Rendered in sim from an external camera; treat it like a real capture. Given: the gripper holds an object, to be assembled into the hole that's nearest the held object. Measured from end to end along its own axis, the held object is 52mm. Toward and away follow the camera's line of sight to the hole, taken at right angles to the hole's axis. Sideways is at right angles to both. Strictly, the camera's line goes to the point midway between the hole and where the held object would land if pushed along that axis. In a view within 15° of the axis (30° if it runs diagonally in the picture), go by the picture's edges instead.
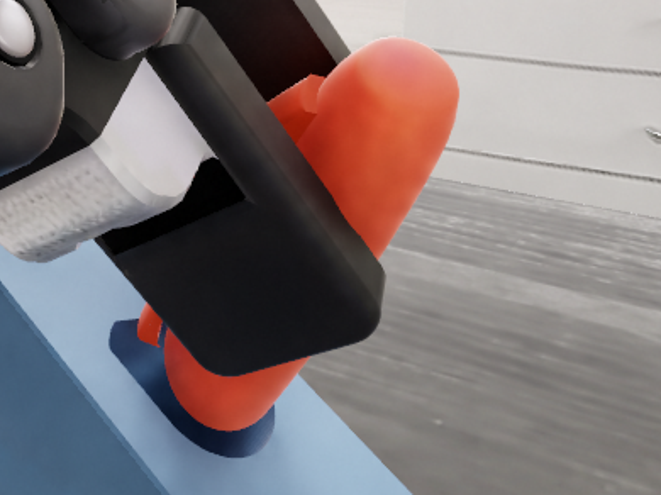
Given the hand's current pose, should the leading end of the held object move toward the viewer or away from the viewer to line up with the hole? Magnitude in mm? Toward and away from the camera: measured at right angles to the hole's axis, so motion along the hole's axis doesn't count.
0.3 mm toward

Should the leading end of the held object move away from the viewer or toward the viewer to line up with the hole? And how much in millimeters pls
0.3 mm toward

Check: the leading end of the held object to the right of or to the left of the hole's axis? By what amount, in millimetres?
0.2 mm left

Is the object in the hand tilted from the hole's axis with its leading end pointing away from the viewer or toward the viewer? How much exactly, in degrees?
19° away

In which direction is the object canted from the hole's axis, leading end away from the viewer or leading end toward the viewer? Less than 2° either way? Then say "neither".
Away
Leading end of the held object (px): (216, 354)
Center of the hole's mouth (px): (202, 377)
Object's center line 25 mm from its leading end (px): (293, 239)
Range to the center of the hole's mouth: 13.3 cm
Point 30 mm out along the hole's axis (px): (321, 204)
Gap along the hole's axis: 3.9 mm
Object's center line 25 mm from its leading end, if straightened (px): (315, 209)
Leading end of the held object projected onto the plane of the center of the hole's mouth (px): (202, 375)
